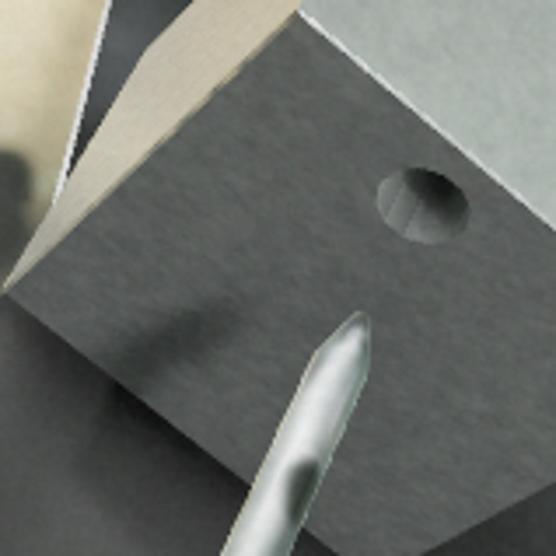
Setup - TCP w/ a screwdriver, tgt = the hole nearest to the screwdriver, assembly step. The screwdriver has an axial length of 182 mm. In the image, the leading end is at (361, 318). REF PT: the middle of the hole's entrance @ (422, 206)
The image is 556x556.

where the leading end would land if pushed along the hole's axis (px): (425, 191)

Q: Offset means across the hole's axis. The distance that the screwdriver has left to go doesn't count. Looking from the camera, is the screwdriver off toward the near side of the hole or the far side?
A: Near side

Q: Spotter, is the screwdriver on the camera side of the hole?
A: Yes
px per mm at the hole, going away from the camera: 6.4

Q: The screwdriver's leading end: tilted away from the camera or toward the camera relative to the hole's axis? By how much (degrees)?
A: away, 9°
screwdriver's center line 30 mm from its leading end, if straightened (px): (264, 513)
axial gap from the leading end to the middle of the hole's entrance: 21 mm
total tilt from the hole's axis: 9°
